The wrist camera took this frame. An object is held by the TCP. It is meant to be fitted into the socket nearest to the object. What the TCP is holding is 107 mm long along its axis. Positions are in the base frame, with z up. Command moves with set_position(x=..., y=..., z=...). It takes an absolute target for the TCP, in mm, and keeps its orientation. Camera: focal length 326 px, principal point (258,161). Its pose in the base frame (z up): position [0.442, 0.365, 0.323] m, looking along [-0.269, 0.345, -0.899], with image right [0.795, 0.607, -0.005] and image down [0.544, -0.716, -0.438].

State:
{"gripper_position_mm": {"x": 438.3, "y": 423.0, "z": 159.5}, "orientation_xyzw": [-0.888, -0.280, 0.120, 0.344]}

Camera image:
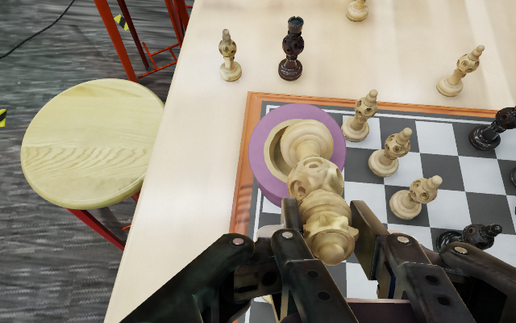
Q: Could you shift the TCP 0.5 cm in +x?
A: set_position(x=443.3, y=423.0, z=159.5)

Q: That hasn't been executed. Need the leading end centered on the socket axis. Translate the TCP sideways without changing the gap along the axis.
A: set_position(x=433.1, y=415.6, z=156.6)
